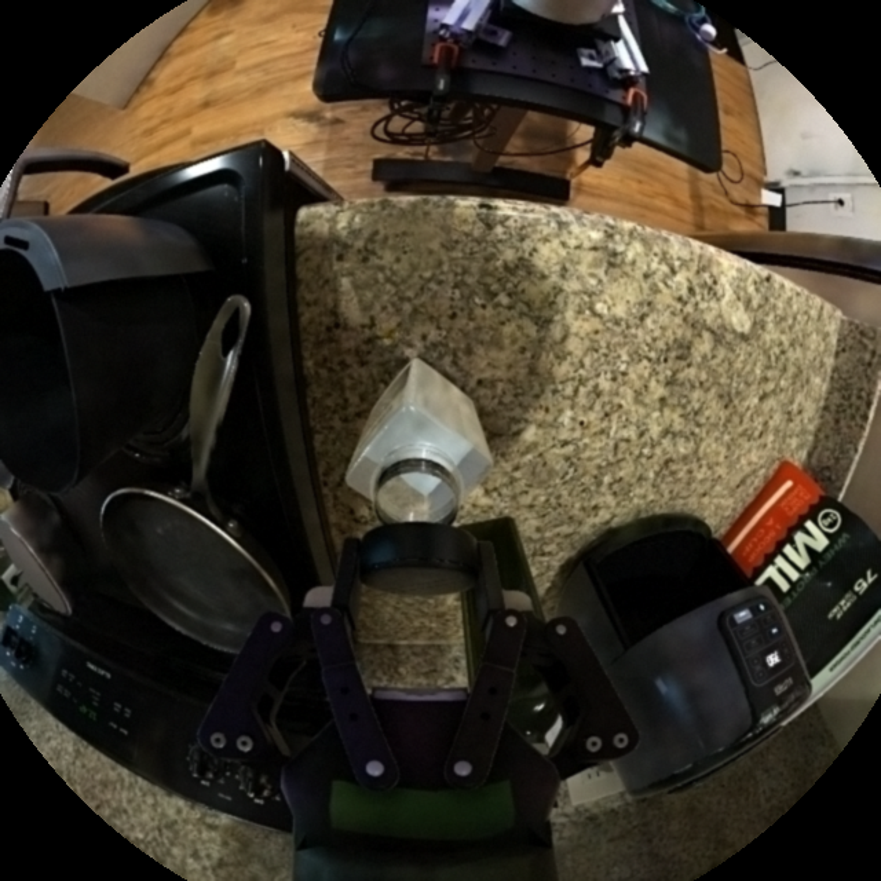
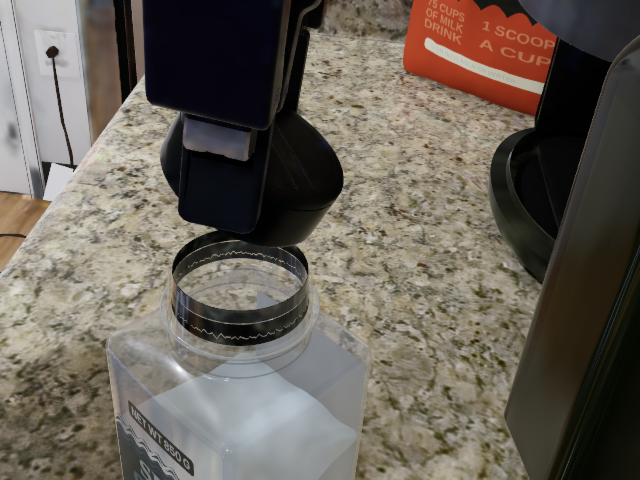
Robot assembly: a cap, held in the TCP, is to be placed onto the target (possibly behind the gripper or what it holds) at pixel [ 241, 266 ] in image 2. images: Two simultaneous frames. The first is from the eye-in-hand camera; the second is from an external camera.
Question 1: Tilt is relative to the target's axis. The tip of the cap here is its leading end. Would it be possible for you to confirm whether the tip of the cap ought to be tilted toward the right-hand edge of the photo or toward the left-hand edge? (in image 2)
It ought to be tilted toward the right-hand edge.

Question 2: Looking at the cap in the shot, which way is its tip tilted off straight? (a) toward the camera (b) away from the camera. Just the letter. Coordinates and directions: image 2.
b

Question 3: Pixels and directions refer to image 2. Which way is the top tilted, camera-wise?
Toward the camera.

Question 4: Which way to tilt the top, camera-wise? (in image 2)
Away from the camera.

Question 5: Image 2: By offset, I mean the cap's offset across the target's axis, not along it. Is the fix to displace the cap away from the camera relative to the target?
No
